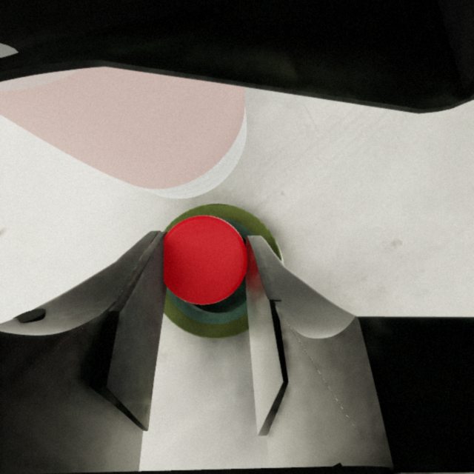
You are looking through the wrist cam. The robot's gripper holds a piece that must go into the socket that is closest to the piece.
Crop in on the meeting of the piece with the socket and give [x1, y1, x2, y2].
[120, 180, 330, 390]
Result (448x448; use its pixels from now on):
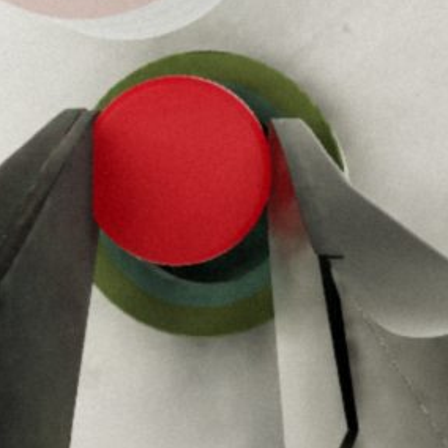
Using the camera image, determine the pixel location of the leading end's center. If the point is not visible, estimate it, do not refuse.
(179, 165)
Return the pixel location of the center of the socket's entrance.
(201, 192)
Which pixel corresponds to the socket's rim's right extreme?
(293, 191)
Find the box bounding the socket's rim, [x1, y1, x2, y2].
[112, 100, 292, 285]
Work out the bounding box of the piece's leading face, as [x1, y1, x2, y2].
[88, 75, 269, 255]
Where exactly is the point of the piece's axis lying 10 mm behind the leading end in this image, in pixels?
(176, 171)
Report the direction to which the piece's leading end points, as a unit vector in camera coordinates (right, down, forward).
[-0.03, -0.04, 1.00]
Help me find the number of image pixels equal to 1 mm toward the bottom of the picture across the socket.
5.4
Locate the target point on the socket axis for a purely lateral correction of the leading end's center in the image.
(186, 189)
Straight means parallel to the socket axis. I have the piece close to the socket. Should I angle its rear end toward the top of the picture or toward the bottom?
Top
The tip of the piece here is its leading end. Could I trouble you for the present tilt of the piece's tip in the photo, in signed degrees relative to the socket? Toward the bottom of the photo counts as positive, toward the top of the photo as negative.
-8.4°
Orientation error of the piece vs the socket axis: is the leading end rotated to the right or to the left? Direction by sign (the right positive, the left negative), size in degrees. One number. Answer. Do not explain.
-10.3
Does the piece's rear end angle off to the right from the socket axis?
yes
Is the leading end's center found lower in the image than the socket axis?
no
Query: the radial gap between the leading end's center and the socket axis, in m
0.0044 m
